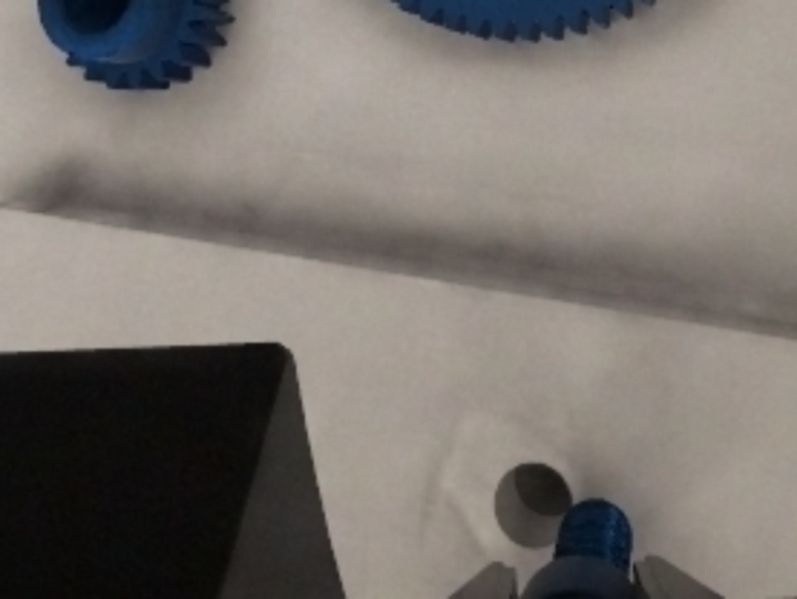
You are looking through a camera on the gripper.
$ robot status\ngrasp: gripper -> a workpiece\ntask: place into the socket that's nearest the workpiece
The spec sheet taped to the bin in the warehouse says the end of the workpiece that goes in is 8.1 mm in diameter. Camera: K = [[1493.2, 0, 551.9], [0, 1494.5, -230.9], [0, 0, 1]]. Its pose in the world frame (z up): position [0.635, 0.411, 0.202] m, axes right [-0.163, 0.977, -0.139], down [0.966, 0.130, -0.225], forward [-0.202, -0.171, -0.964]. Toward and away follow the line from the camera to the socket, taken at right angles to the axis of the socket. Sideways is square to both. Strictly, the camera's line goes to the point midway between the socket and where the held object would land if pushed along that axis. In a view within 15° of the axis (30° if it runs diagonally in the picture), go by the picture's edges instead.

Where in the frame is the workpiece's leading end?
(595, 534)
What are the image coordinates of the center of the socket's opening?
(533, 505)
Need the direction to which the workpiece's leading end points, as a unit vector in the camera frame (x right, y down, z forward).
[0.10, 0.09, 0.99]
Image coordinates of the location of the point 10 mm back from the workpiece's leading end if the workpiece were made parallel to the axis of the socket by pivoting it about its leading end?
(585, 560)
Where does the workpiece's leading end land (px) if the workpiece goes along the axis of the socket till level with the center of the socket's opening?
(598, 527)
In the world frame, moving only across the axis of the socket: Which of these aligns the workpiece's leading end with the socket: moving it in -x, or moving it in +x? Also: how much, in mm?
-x, 0.8 mm
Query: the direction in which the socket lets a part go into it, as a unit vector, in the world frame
[0.00, 0.00, -1.00]
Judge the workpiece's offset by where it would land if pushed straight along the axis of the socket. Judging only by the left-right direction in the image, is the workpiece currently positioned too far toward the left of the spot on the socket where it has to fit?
No
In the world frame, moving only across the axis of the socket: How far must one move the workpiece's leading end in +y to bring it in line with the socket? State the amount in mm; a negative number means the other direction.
-7.8
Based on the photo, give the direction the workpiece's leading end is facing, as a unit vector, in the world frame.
[-0.13, -0.06, -0.99]
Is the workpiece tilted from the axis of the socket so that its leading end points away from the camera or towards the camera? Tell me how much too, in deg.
Towards, 5.7°
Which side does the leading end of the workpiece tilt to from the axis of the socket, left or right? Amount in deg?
Left, 5.8°
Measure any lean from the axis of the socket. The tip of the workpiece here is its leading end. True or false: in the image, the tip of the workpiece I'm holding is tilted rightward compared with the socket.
False
